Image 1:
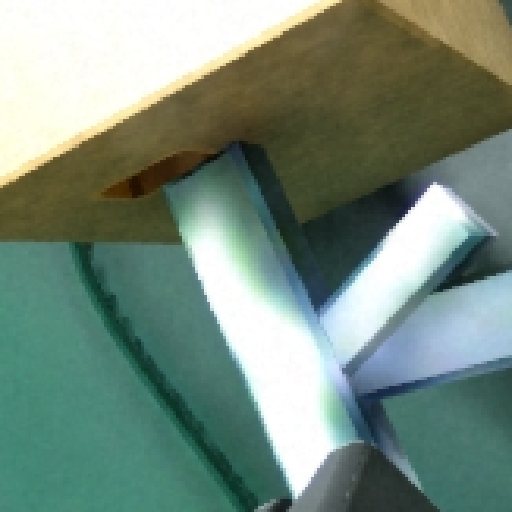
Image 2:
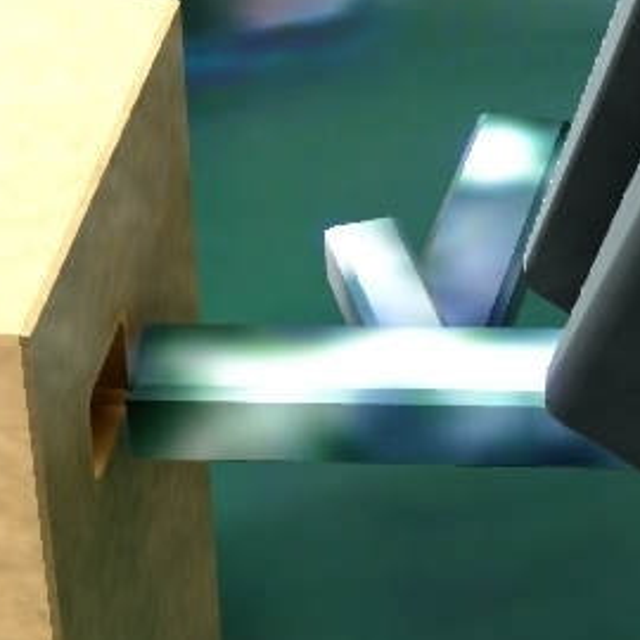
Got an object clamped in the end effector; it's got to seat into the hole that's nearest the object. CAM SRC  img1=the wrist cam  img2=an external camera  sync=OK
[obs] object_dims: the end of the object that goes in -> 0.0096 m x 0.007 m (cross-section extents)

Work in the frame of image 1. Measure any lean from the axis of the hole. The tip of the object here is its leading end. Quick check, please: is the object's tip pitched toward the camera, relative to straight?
No
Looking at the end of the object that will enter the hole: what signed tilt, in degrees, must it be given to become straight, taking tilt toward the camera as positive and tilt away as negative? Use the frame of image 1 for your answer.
2°
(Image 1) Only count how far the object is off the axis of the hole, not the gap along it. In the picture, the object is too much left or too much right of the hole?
Too much right
